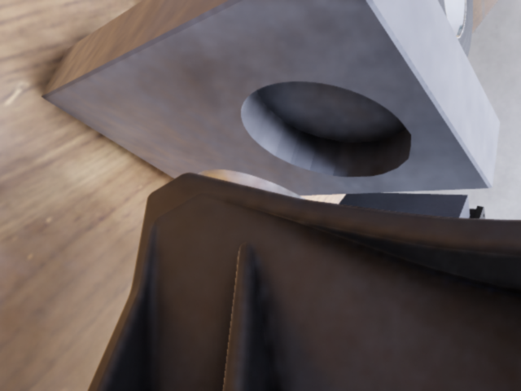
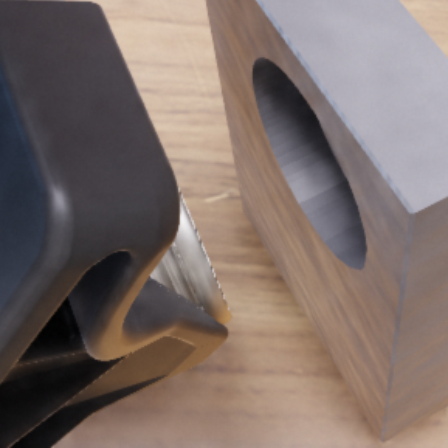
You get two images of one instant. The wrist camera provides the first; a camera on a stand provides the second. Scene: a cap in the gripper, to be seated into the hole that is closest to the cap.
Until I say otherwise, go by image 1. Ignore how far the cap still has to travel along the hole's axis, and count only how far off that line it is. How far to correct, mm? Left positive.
-7.7 mm
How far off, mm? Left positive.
7.7 mm
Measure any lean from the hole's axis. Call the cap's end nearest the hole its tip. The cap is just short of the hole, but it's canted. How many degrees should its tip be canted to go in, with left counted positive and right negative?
+7°
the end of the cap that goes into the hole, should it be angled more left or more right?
left
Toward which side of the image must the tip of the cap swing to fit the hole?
Left
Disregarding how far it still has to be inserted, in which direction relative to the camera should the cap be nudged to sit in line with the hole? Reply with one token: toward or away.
toward
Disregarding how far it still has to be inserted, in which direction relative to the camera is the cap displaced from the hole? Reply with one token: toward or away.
away
